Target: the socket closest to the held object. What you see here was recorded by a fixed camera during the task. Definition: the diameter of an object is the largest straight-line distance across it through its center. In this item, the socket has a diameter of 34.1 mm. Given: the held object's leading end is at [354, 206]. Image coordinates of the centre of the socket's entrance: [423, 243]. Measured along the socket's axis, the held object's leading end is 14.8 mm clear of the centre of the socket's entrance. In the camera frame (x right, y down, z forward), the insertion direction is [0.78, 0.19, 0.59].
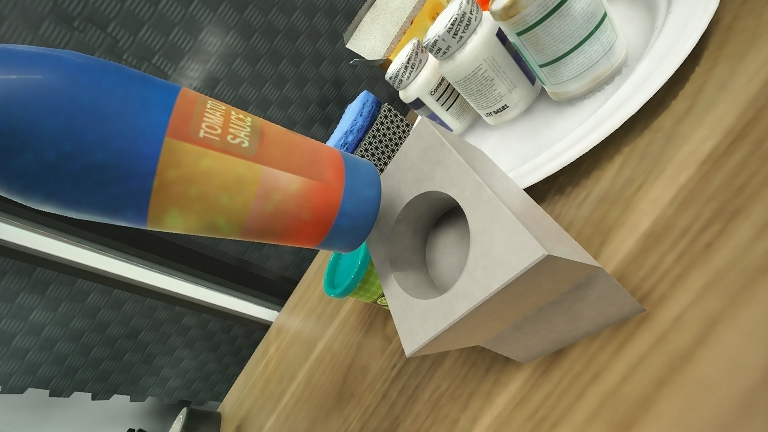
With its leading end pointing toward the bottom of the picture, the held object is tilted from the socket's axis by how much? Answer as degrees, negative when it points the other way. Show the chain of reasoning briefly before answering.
Leading end at [354, 206]
50 mm back along its center line: [172, 160]
If it were straight, that would be at [172, 161]
The difference has a component of 1.0 px toward the top of the picture
At about 4.3 px/mm, that's 1.0 / 4.3 = 0.2 mm
Its rear end leans asin(0.2 / 50) = 0° that way
So: 0

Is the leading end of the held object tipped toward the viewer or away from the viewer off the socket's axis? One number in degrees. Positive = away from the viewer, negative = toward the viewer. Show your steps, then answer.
If it were straight, the held object would be seen about 61° from end-on
It's seen about 60° from end-on
Its rear end leans 61 - 60 = 1° toward the viewer, so its leading end points away from the viewer
So: 1

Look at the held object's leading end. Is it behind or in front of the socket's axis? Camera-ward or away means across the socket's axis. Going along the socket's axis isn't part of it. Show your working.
Leading end at [354, 206], socket at [423, 243]
Gap along the axis ≈ 14.8 mm
Pushed straight in, it lands at [387, 214]
Its miss has a component of 40.3 px away from the viewer
Scale that way ≈ 1.9 px/mm
Offset = 40.3 / 1.9 = 21.2 mm
So: behind

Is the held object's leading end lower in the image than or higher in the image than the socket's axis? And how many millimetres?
higher, 7.0 mm
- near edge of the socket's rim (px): [468, 255]
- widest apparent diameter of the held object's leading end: 95 px
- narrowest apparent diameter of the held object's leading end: 49 px
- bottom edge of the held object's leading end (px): [343, 253]
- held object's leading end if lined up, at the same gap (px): [386, 236]
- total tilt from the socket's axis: 1°
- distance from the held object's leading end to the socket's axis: 22.4 mm
